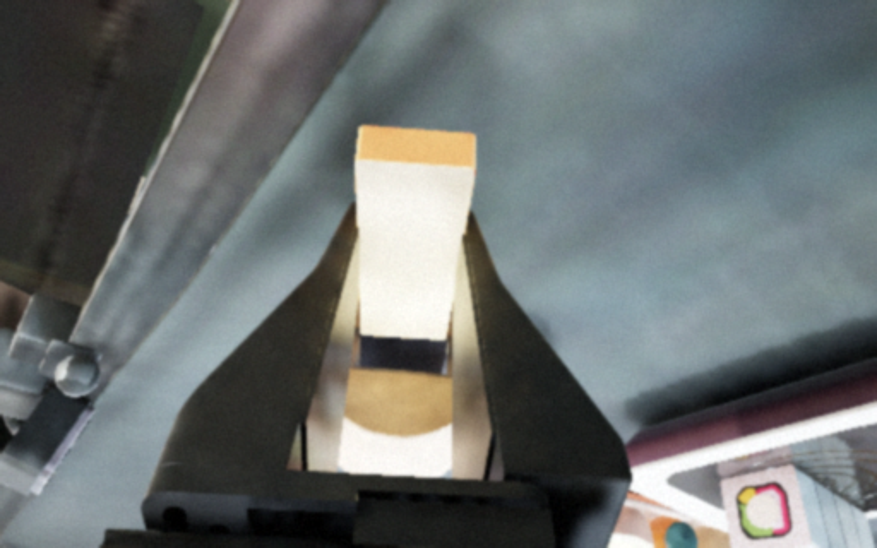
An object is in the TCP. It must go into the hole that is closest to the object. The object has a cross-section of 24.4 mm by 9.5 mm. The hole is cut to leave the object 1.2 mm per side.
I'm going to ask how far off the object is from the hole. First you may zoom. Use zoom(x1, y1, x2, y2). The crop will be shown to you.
zoom(270, 150, 610, 490)
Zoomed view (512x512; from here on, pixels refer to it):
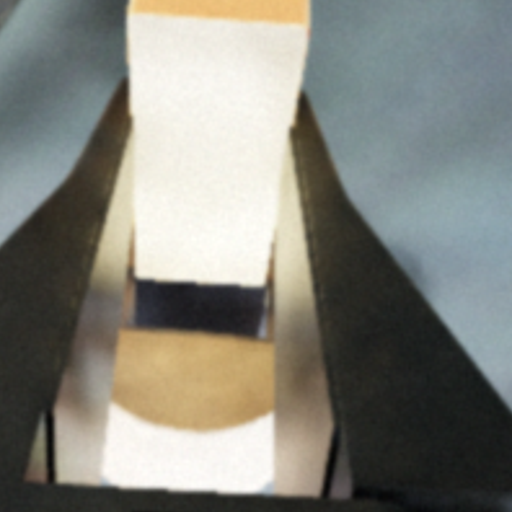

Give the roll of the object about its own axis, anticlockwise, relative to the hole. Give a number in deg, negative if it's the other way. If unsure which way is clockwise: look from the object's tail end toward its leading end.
2

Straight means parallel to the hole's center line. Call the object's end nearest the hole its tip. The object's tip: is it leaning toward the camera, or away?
away

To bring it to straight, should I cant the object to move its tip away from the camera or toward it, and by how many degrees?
Tip toward the camera, 2°

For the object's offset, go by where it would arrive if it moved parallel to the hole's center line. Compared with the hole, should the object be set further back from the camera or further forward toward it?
Further forward

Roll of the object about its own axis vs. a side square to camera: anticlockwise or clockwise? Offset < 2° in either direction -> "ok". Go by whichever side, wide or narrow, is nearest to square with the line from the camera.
ok
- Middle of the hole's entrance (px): (199, 304)
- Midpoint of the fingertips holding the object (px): (218, 115)
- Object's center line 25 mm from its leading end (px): (206, 191)
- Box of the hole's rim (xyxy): [127, 271, 268, 337]
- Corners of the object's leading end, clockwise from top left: (139, 235), (265, 243), (264, 286), (135, 278)
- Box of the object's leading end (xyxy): [135, 235, 265, 286]
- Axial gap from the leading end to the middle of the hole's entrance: 9.4 mm
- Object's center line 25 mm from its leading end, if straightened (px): (208, 187)
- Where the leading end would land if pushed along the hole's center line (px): (199, 285)
